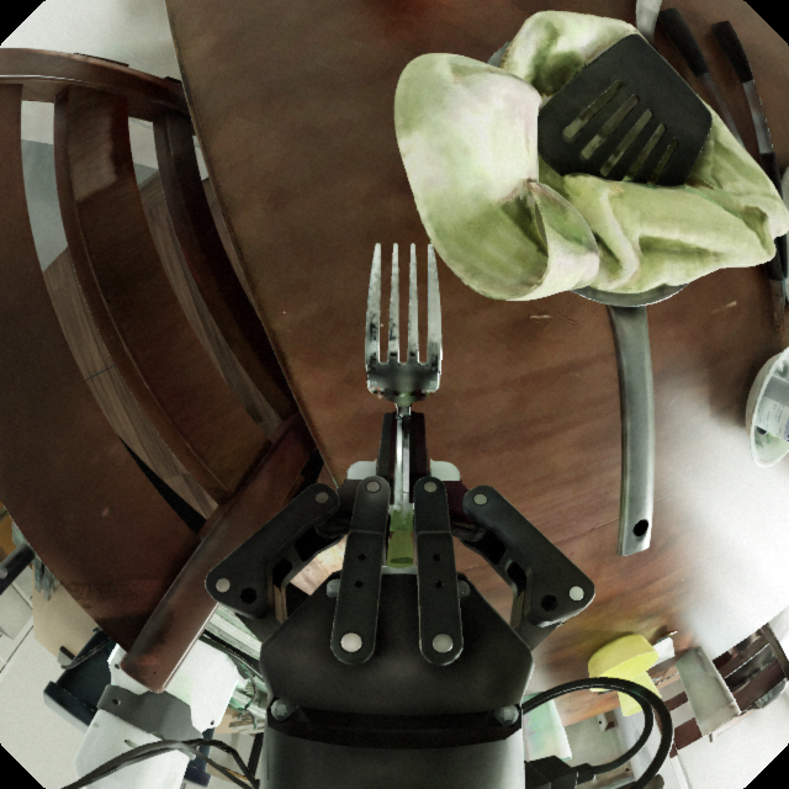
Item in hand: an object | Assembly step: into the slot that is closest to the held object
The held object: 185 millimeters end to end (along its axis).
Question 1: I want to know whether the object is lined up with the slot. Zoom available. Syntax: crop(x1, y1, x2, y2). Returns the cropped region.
crop(320, 430, 480, 590)
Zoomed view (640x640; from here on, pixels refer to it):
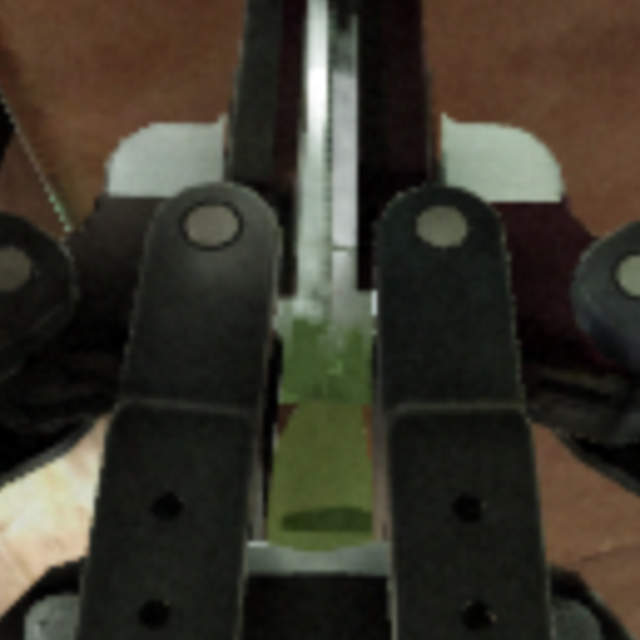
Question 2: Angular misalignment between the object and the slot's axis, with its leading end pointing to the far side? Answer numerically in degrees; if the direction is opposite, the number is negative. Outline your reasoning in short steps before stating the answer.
If it were straight, the object would be seen about 48° from end-on
It's seen about 26° from end-on
Its back end leans 48 - 26 = 22° to the near side, so its leading end points to the far side
Answer: +22
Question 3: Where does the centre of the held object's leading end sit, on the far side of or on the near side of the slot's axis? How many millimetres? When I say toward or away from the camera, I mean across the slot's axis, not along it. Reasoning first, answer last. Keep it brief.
Leading end at (324, 400), slot at (342, 519)
Gap along the axis ≈ 27.8 mm
Pushed straight in, it lands at (320, 511)
Its miss has a component of 7.3 px to the far side
Scale that way ≈ 3.91 px/mm
Offset = 7.3 / 3.91 = 1.9 mm
Answer: Far side, 1.9 mm
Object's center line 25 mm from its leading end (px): (325, 330)
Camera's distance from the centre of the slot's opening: 26.9 cm
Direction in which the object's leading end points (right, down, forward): [0.01, 0.74, 0.68]
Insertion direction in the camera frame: [-0.02, 0.94, 0.35]
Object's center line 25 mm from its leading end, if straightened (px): (329, 285)
